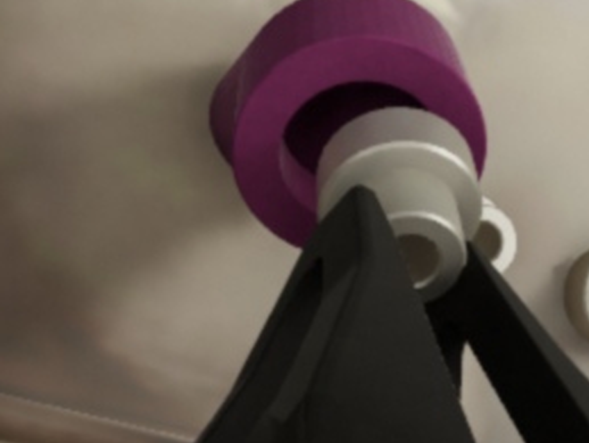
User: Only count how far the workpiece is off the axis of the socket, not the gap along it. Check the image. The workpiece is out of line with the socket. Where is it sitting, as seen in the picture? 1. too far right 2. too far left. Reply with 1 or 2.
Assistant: 1
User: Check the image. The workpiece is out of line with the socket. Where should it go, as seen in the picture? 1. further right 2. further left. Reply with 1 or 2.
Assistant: 2
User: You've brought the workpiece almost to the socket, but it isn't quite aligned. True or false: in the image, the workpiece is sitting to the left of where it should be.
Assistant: False
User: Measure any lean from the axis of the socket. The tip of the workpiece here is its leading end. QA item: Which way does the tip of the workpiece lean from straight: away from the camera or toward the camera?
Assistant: The tip leans 3° toward the camera.
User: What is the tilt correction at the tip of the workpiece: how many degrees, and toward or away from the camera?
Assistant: 3° away from the camera
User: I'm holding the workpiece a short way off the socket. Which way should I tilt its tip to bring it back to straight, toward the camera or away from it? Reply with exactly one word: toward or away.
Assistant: away
